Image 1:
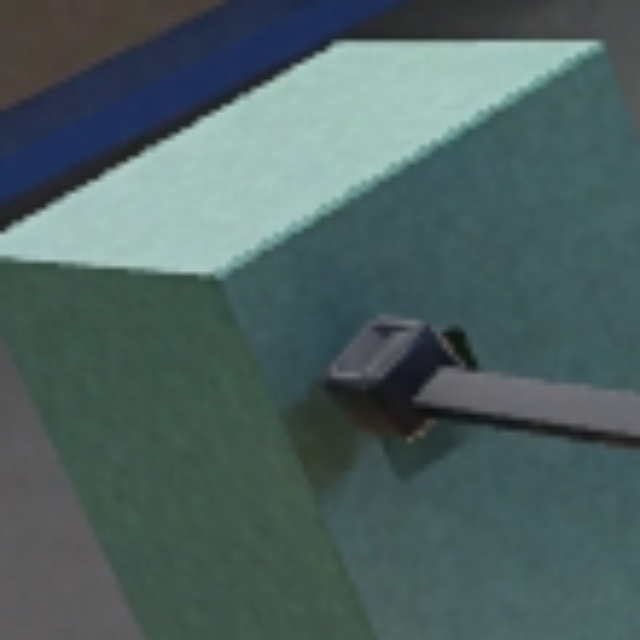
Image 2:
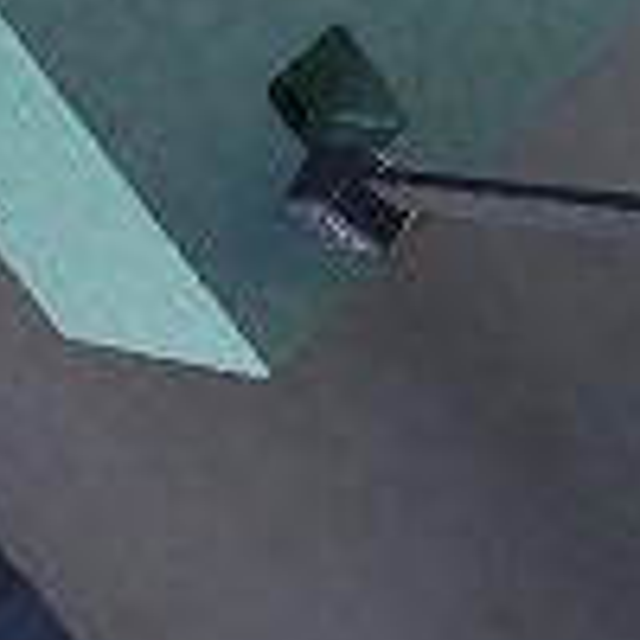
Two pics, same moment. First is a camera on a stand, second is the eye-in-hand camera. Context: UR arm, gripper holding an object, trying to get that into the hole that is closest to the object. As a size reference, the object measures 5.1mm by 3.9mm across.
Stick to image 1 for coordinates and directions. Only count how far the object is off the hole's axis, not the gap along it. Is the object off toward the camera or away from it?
toward
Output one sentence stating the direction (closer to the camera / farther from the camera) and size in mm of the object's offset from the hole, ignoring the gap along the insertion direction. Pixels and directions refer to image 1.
The object is 4.5 mm closer to the camera.
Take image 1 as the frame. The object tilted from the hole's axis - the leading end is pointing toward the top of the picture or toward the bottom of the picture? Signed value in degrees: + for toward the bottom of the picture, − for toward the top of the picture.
-1
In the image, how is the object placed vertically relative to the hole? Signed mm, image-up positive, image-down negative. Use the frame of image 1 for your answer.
+1.2 mm
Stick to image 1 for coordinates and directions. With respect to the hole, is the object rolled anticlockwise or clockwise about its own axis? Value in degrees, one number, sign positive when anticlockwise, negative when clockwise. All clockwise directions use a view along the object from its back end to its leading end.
16
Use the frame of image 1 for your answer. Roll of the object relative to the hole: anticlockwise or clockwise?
anticlockwise
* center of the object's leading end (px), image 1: (365,373)
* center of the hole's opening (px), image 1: (429,403)
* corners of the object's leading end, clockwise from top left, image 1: (374,311), (417,365), (355,435), (311,381)
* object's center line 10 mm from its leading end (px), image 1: (477,388)
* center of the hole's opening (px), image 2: (338,106)
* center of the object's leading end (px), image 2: (328,194)
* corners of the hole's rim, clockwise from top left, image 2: (261,90), (339,18), (413,121), (337,193)
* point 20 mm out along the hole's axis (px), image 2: (534,117)
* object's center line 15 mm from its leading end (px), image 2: (475,211)
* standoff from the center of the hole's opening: 0.0005 m
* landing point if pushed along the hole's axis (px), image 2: (324,193)
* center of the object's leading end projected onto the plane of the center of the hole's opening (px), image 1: (360,372)
